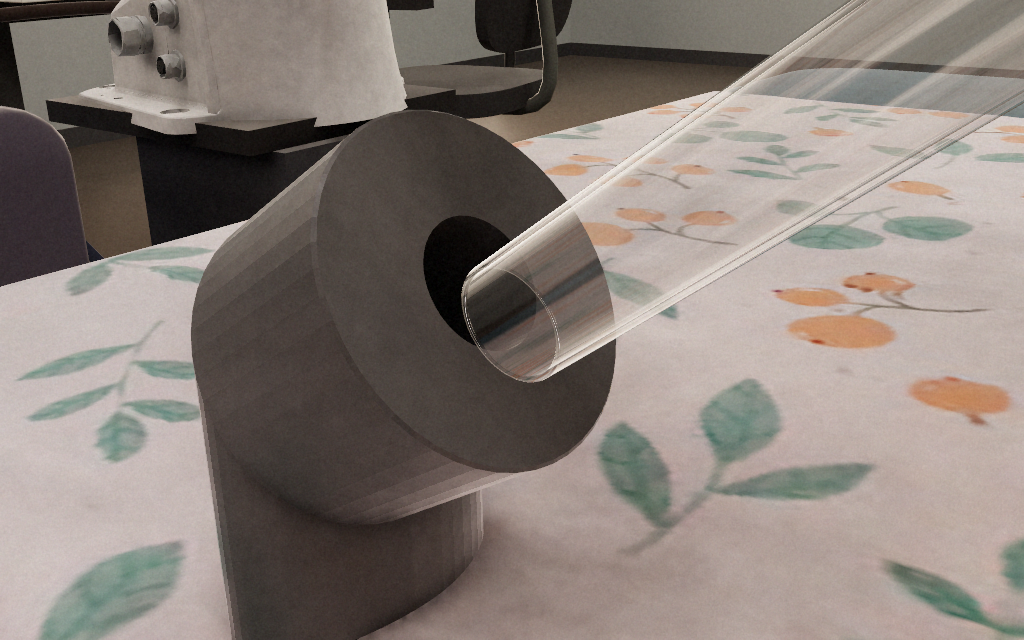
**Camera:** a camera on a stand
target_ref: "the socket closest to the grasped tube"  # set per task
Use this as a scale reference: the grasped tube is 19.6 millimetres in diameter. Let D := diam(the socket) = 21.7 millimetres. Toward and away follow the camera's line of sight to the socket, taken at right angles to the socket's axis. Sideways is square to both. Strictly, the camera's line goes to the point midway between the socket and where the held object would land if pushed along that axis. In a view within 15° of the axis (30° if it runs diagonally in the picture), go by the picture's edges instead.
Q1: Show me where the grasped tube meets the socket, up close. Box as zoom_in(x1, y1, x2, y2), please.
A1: zoom_in(280, 0, 880, 600)
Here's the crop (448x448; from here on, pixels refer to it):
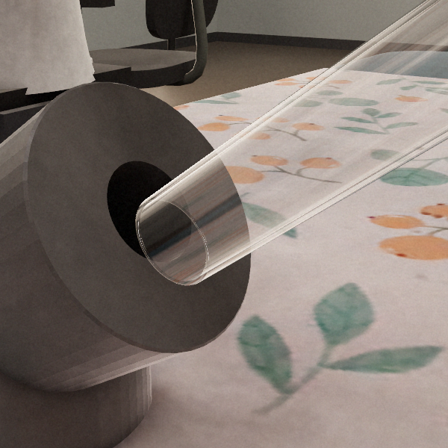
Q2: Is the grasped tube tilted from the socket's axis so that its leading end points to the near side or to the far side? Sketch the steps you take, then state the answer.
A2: If it were straight, the grasped tube would be seen about 47° from end-on
It's seen about 52° from end-on
Its tail end leans 52 - 47 = 5° to the far side, so its leading end points to the near side
Final answer: Near side
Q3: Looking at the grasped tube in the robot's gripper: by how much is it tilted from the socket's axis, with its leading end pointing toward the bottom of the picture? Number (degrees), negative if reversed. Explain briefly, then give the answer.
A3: Leading end at [172, 240]
50 mm back along its center line: [379, 107]
If it were straight, that would be at [380, 133]
The difference has a component of 23.5 px toward the top of the picture
At about 6.35 px/mm, that's 23.5 / 6.35 = 3.7 mm
Its tail end leans asin(3.7 / 50) = 4° that way, so its leading end points toward the bottom of the picture
Final answer: 4
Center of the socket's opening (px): [150, 210]
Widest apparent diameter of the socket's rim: 108 px
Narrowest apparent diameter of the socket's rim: 75 px
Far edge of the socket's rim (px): [182, 194]
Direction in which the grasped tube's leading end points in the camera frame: [-0.66, 0.43, 0.62]
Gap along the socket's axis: 1.6 mm
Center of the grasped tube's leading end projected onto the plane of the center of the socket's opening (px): [167, 243]
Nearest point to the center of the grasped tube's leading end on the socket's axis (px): [155, 207]
